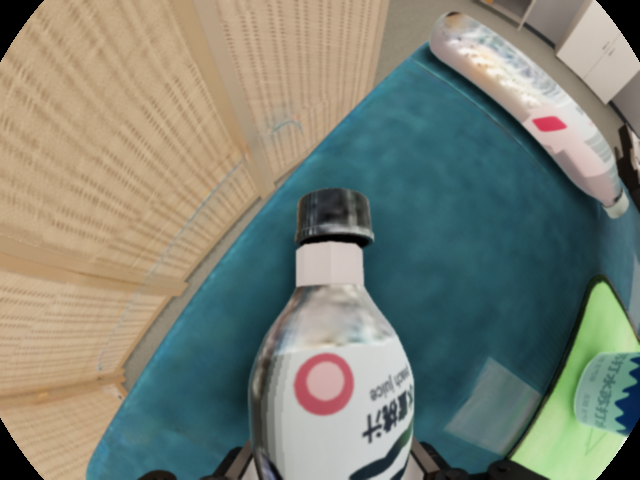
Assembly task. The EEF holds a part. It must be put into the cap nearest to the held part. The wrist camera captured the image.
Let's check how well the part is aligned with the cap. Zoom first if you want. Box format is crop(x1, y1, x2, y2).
crop(110, 160, 430, 480)
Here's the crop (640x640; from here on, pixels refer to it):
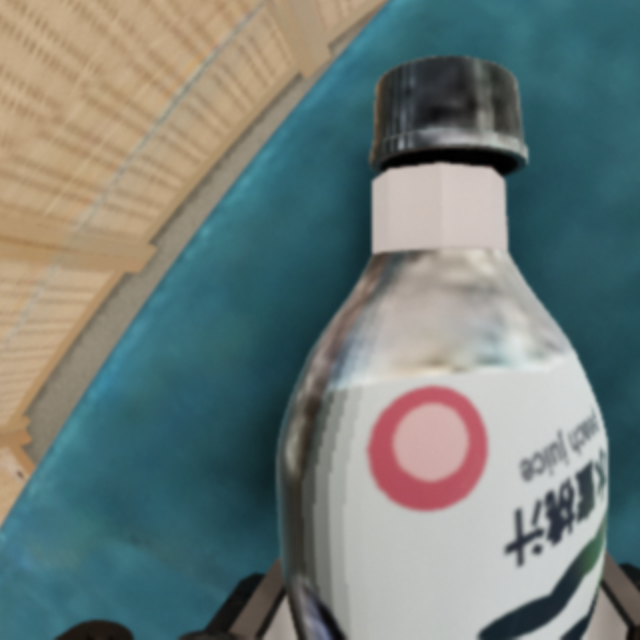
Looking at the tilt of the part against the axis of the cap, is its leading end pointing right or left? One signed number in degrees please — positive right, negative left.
0
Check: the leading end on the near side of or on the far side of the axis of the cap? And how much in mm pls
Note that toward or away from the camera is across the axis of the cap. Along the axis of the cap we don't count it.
far side, 1 mm
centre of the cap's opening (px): (449, 167)
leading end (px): (438, 180)
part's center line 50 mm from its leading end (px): (442, 417)
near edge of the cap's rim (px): (449, 147)
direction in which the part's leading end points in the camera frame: [-0.01, -0.96, 0.27]
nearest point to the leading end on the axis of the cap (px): (449, 178)
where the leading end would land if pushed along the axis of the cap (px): (438, 168)
